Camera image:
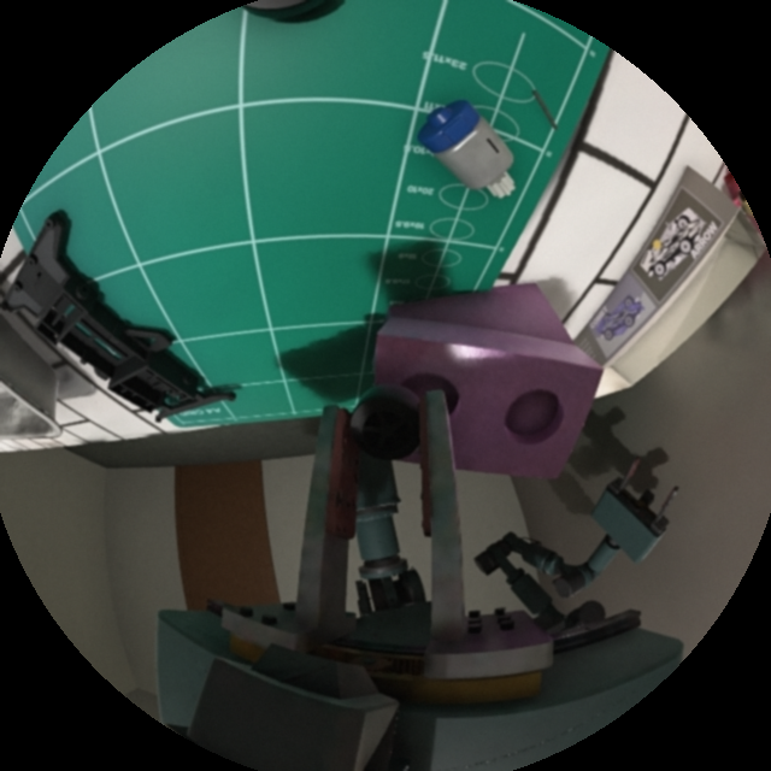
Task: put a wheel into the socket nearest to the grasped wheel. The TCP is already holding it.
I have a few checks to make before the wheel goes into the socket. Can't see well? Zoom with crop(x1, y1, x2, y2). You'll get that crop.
crop(280, 340, 480, 540)
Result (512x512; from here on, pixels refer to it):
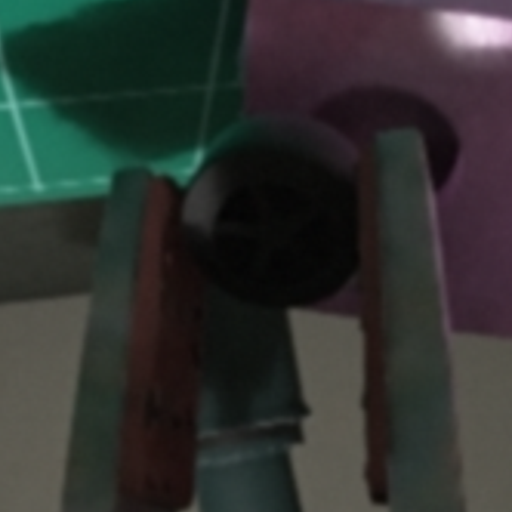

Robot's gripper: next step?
Tilt the wheel's tail end 4 degrees away from the camera, pivoting on its leading end. Move the wheel 11.7 mm right. Then guide it straight in.
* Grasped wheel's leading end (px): (286, 193)
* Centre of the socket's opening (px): (376, 164)
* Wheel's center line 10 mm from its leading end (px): (273, 230)
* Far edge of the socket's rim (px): (357, 232)
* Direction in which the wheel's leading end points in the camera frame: [0.18, -0.37, 0.91]
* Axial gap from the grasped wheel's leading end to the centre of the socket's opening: 14.6 mm
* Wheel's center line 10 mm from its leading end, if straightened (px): (272, 234)
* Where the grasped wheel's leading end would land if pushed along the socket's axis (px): (302, 143)
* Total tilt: 4 degrees
